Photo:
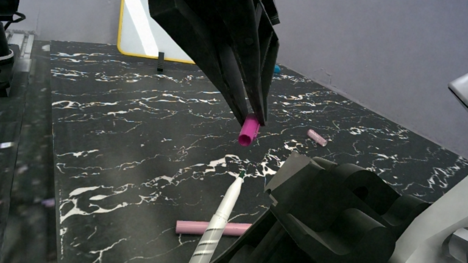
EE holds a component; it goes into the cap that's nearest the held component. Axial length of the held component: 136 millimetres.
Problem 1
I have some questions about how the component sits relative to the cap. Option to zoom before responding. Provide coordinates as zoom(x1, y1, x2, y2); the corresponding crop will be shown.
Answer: zoom(200, 130, 300, 230)
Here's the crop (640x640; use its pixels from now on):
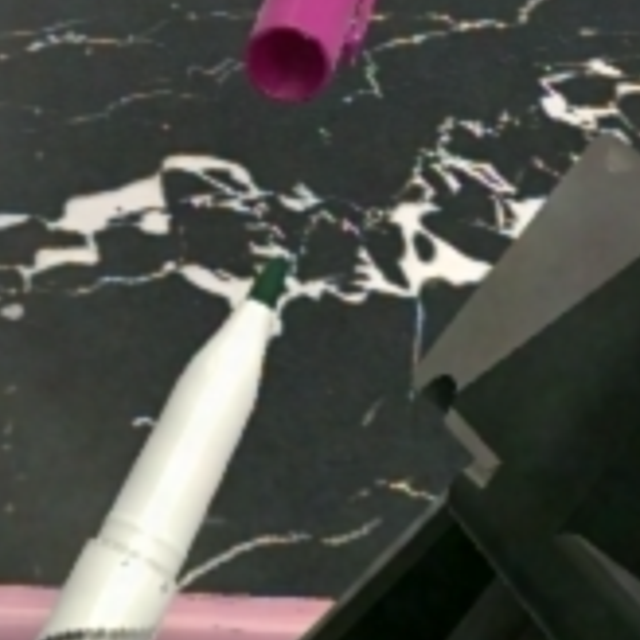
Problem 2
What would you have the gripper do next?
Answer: Swing the component's tail end 7° right and 28° closer to the camera, pivoting on its leading end. Move the component 6.6 mm left and 8.1 mm closer to the camera. Then guide it straight in.
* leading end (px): [283, 255]
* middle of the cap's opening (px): [287, 64]
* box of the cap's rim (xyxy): [249, 30, 325, 98]
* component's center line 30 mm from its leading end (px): [160, 507]
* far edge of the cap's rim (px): [277, 96]
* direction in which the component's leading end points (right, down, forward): [0.43, -0.75, 0.50]
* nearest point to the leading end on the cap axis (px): [245, 178]
